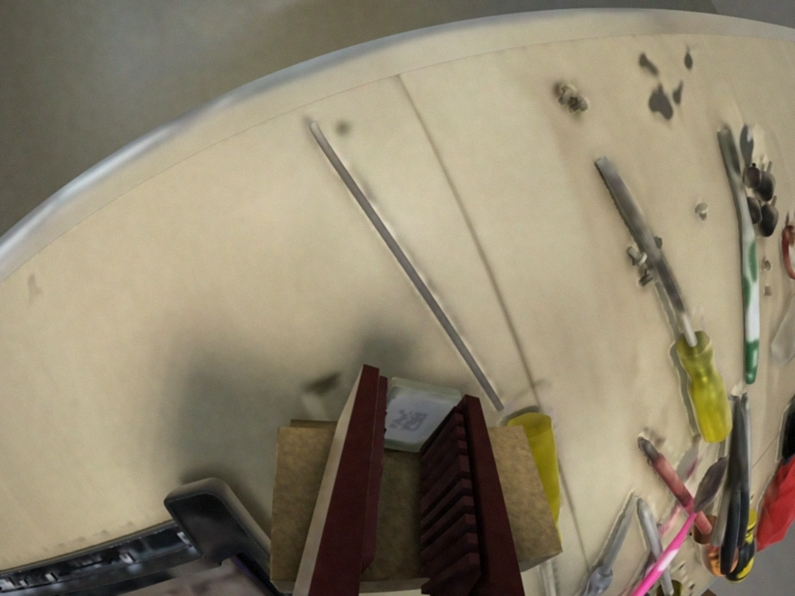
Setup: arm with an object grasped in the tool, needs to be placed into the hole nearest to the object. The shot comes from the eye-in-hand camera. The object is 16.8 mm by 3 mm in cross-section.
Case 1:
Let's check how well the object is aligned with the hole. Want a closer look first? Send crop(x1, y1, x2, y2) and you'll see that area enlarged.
crop(300, 320, 450, 470)
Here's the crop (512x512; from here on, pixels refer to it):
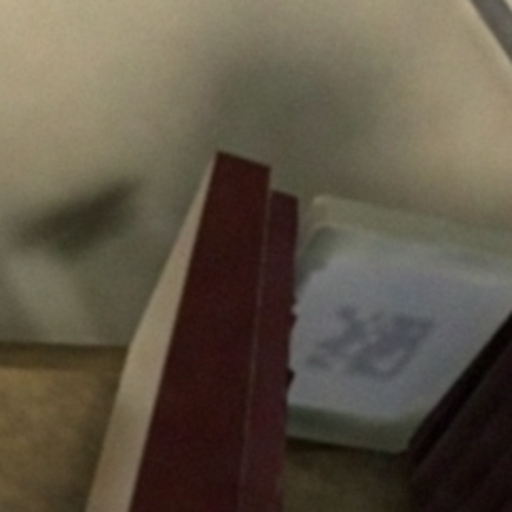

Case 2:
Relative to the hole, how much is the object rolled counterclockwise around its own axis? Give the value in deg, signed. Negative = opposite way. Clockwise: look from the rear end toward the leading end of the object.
-4

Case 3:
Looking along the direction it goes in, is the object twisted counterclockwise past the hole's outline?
No.

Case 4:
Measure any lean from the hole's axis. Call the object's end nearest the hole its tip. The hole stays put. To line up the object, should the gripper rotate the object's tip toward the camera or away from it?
Rotate the tip 5° away from the camera.

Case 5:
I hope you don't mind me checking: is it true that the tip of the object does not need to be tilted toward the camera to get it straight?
Yes

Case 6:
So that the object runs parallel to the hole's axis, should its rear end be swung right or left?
left

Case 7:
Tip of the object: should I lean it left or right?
Right.

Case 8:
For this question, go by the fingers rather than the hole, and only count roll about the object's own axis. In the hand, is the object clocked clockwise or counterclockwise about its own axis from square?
counterclockwise

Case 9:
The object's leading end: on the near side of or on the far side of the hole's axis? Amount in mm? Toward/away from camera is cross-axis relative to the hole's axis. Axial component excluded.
near side, 0.6 mm

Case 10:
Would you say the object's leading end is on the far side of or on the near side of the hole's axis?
near side
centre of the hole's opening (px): [300, 431]
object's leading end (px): [302, 425]
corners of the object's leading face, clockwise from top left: [200, 391], [399, 424], [402, 456], [199, 424]
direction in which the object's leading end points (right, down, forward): [-0.36, 0.75, 0.56]
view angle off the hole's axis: 30°
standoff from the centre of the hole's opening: 2.1 mm
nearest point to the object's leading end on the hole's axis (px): [304, 419]
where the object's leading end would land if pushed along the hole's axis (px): [298, 437]
